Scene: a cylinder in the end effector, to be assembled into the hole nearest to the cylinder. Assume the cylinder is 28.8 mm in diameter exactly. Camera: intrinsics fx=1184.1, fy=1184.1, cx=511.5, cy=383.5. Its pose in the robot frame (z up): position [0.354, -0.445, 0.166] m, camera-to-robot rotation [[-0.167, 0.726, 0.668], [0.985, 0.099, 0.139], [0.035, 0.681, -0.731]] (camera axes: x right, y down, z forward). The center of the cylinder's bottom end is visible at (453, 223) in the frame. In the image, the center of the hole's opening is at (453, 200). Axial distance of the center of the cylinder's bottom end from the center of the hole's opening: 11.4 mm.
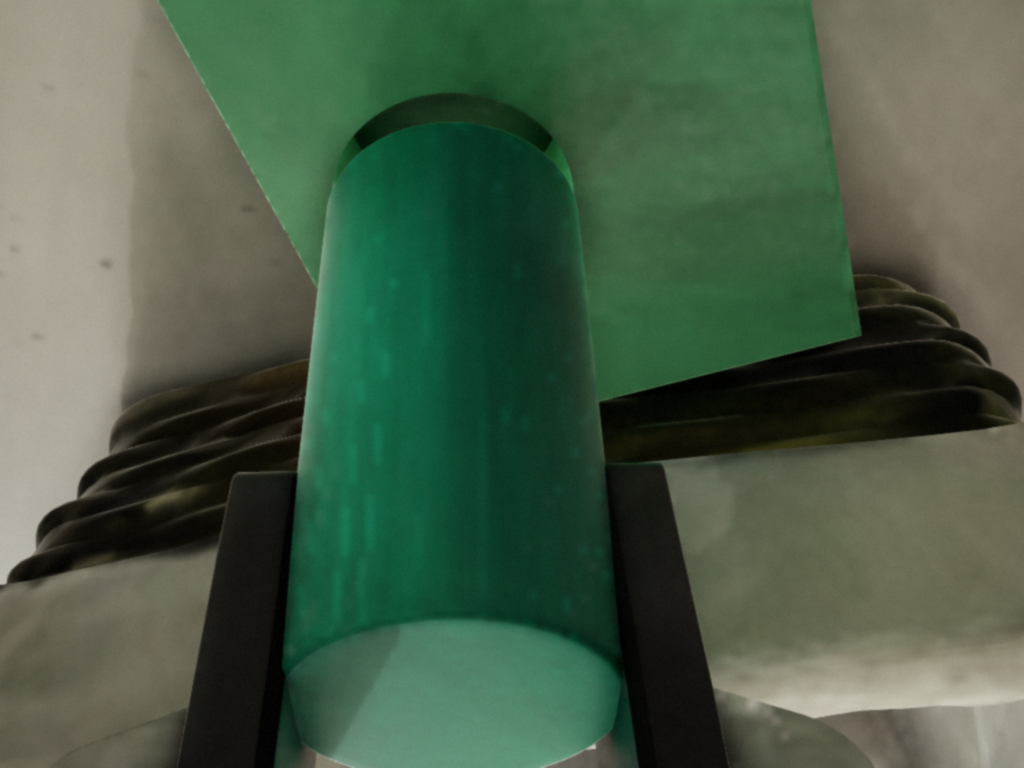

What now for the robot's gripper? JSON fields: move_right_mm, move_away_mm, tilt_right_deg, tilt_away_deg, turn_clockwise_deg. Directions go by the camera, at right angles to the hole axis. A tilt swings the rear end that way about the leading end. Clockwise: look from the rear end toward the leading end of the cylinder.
{"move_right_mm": 0.0, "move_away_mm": 4.6, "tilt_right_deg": 0, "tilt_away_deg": -5, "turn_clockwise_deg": 0}

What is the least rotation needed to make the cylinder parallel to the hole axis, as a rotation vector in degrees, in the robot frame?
[1, -5, 0]

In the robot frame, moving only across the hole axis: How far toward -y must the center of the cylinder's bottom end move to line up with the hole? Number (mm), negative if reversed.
-0.7

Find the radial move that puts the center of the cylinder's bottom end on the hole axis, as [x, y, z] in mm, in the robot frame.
[4.5, 0.7, 0.0]

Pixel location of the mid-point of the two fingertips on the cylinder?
(450, 535)

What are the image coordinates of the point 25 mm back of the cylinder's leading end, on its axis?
(452, 386)

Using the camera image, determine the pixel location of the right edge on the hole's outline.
(573, 201)

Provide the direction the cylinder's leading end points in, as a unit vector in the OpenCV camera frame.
[-0.03, -0.74, 0.67]

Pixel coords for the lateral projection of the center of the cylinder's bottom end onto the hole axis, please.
(453, 256)

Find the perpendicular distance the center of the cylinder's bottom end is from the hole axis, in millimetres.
4.6
